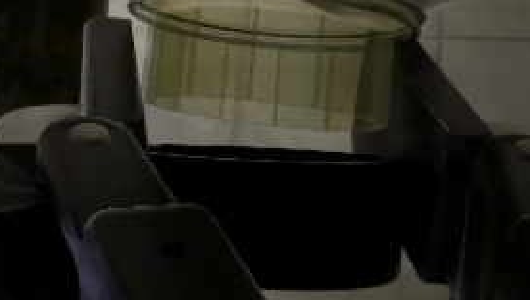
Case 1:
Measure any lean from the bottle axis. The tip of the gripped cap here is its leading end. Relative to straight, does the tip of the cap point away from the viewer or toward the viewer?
toward
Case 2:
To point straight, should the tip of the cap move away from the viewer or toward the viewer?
away
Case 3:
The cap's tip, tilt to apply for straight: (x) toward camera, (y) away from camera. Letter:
y
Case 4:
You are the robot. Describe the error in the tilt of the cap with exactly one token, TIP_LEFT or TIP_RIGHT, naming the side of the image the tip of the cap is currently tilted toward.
TIP_LEFT
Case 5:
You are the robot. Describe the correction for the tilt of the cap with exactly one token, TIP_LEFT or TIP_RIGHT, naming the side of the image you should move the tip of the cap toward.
TIP_RIGHT
